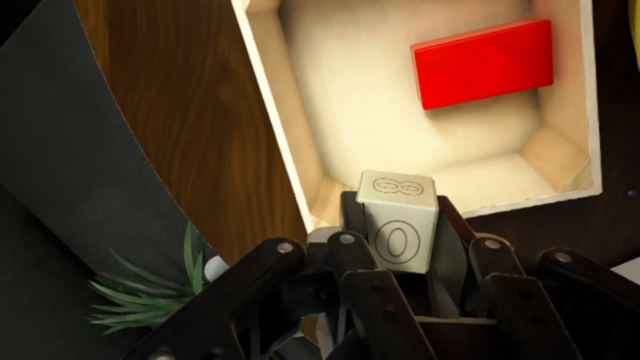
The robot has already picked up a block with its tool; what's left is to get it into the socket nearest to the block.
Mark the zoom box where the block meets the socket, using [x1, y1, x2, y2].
[290, 140, 510, 360]
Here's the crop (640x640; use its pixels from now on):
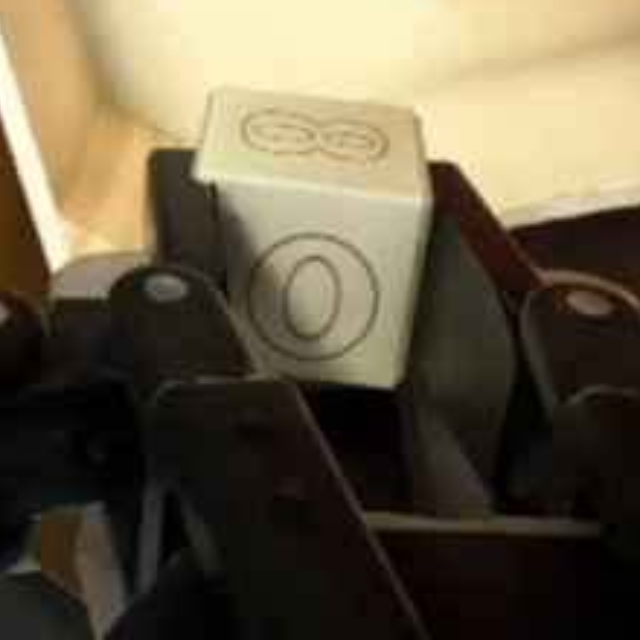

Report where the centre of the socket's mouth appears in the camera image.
(291, 454)

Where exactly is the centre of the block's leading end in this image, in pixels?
(290, 318)

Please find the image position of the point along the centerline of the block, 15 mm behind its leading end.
(303, 229)

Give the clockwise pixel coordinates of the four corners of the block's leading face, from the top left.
(193, 254), (391, 280), (403, 395), (175, 362)

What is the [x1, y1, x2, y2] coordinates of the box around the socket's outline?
[175, 382, 418, 534]

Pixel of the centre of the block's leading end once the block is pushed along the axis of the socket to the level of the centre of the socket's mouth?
(312, 453)

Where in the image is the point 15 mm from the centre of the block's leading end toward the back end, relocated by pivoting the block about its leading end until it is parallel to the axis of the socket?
(274, 227)

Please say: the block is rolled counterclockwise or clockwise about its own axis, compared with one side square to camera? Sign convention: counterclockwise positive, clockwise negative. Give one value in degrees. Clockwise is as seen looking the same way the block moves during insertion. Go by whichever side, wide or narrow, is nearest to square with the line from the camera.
+4

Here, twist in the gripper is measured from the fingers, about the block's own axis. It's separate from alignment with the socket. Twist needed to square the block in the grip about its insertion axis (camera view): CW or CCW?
CCW

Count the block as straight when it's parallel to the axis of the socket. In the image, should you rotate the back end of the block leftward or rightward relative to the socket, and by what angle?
Leftward, 15°

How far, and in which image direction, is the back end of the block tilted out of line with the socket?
15° to the right

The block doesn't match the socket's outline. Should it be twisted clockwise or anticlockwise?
anticlockwise

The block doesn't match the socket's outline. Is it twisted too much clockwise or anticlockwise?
clockwise
